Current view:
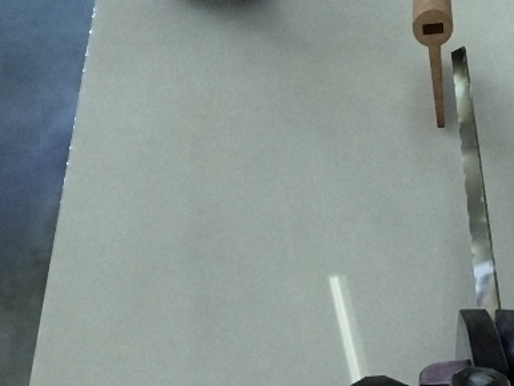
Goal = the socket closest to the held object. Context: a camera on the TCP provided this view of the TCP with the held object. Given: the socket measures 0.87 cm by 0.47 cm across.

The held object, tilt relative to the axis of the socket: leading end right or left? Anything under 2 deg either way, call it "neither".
neither

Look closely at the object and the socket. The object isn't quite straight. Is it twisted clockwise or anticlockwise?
anticlockwise

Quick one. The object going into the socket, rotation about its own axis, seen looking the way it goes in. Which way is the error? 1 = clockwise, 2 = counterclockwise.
2

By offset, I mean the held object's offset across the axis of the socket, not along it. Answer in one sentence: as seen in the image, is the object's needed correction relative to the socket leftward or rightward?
Its needed correction is leftward.

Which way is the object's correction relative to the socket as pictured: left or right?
Left

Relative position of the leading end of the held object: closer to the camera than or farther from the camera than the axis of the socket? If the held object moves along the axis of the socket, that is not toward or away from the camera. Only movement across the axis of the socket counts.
Farther

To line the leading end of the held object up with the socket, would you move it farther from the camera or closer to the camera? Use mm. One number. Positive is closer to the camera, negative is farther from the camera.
+7.0

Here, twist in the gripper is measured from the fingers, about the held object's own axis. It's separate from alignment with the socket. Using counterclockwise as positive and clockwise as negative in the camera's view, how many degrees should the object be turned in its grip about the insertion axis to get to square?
-35°

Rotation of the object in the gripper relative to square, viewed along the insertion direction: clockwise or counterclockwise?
Counterclockwise

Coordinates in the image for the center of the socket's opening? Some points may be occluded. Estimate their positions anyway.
[432, 28]

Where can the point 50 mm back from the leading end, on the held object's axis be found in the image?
[467, 123]

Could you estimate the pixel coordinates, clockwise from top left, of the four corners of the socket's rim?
[421, 24], [443, 22], [443, 33], [422, 35]

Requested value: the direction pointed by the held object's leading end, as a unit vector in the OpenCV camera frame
[0.00, -0.72, 0.69]

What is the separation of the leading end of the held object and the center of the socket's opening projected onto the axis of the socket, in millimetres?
7.3 mm

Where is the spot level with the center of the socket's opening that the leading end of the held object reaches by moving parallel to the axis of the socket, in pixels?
[457, 42]

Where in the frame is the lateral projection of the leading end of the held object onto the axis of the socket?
[433, 37]

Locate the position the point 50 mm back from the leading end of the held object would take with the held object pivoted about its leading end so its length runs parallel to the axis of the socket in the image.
[465, 123]
